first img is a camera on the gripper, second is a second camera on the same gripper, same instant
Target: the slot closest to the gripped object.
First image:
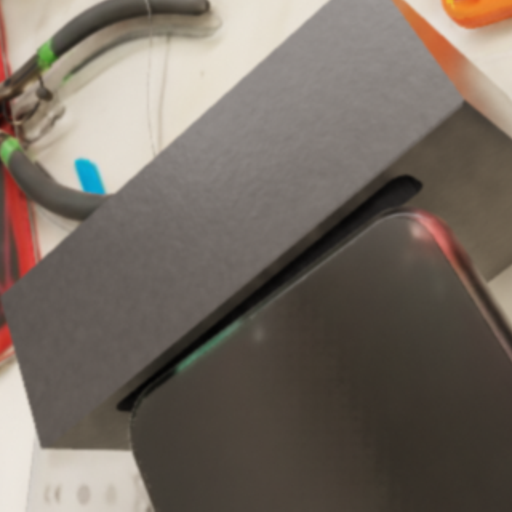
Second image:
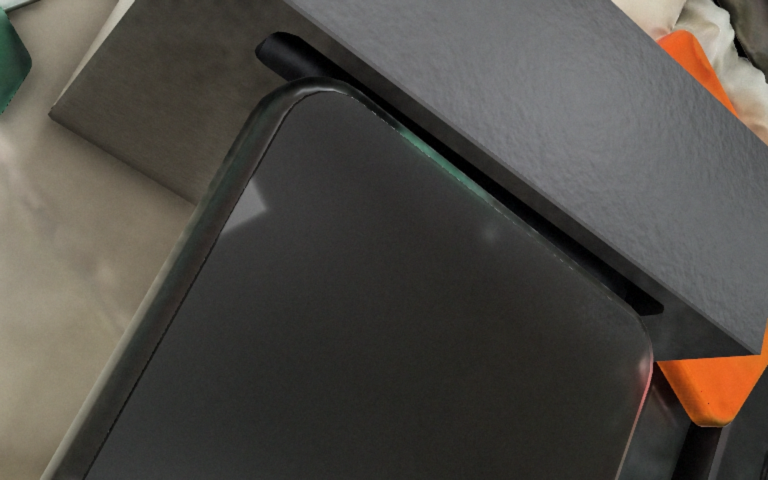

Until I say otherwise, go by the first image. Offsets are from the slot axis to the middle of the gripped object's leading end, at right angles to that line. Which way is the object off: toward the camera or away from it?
Toward the camera, 3 mm.
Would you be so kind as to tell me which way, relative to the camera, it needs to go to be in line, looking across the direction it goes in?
Away from the camera
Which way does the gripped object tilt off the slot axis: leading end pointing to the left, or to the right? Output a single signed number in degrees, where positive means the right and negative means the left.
-1
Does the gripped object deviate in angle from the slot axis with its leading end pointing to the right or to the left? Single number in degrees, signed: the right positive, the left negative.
-1
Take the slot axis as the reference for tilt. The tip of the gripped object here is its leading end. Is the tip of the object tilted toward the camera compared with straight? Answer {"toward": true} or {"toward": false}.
{"toward": true}
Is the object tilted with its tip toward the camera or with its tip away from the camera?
It's tilted 5° with its tip toward the camera.
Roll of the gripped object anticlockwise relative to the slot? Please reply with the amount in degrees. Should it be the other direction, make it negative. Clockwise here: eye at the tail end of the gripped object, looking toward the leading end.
-2
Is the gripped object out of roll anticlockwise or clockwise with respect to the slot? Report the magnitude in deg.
Clockwise, 2°
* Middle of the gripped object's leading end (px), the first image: (265, 303)
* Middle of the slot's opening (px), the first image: (263, 301)
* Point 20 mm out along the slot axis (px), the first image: (304, 388)
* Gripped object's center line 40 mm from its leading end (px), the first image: (361, 497)
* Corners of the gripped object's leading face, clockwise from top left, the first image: (127, 397), (393, 197), (410, 205), (152, 397)
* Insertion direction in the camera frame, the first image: [-0.43, -0.71, 0.55]
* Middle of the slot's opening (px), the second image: (479, 194)
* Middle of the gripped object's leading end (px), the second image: (496, 209)
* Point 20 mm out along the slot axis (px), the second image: (438, 310)
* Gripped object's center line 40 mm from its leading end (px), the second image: (387, 460)
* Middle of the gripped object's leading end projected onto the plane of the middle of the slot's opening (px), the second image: (500, 196)
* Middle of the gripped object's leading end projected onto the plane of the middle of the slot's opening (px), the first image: (261, 293)
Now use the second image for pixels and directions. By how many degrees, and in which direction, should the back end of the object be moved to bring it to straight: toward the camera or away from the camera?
4°, toward the camera
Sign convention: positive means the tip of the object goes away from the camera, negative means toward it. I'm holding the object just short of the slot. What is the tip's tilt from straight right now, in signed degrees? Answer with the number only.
-4
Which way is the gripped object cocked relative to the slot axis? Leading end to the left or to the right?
Right
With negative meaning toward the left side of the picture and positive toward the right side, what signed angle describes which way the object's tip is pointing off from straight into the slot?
+4°
